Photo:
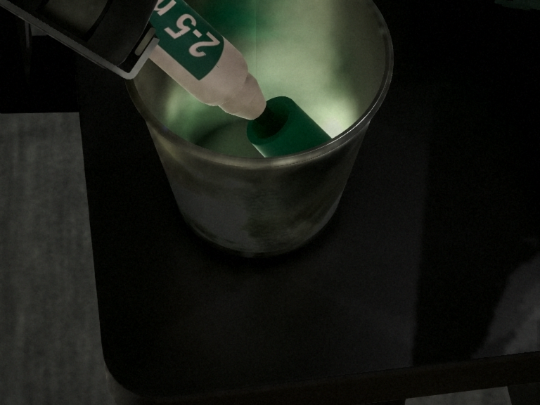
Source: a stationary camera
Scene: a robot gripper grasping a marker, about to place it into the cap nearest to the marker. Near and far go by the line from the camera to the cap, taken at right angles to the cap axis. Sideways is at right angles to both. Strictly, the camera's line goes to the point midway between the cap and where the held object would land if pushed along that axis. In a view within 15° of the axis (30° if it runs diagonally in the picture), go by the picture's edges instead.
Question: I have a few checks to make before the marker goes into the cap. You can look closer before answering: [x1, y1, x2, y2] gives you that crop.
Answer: [190, 70, 320, 200]
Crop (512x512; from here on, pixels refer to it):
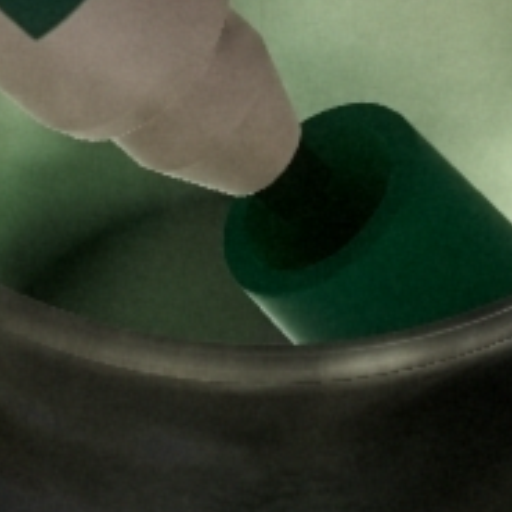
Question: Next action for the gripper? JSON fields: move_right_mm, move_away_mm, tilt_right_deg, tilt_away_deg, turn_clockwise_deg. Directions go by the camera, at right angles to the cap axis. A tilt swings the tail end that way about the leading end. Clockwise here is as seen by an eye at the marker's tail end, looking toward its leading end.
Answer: {"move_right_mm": 0.0, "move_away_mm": 5.5, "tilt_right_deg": 3, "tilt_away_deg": -2, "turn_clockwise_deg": 0}
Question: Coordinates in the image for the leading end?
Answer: (319, 198)
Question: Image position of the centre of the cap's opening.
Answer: (317, 196)
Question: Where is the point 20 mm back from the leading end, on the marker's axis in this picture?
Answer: (137, 35)
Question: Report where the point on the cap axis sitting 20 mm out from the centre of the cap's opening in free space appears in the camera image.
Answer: (154, 28)
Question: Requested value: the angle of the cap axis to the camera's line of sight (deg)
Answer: 52.4 deg
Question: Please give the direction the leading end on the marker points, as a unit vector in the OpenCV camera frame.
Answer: [0.61, 0.51, 0.60]
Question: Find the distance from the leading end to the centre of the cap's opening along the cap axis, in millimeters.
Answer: 4.0 mm
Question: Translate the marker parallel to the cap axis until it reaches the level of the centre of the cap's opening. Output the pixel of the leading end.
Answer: (351, 231)
